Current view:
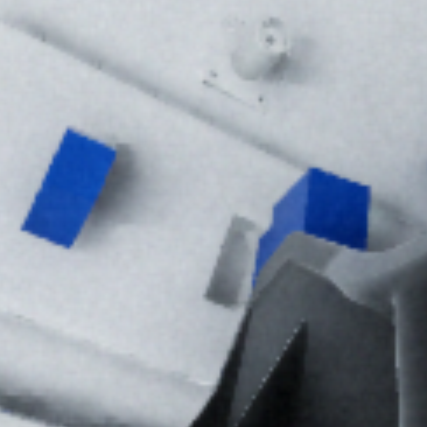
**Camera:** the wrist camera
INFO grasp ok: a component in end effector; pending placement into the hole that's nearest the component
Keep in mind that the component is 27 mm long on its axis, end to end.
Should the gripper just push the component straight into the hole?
No. Tilt the component's tail end 12.6° toward the bottom of the picture and 3.7° to the near side, pivoting on its leading end. Shift the component 5 mm toward the top of the picture and 3 mm to the near side. Then slide it straight in.
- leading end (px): (272, 281)
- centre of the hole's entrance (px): (241, 264)
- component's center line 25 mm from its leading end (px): (331, 234)
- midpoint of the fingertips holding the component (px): (315, 265)
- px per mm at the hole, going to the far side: 4.6
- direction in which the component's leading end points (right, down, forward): [-0.39, 0.37, 0.84]
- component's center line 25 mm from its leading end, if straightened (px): (334, 267)
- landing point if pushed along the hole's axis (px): (262, 283)
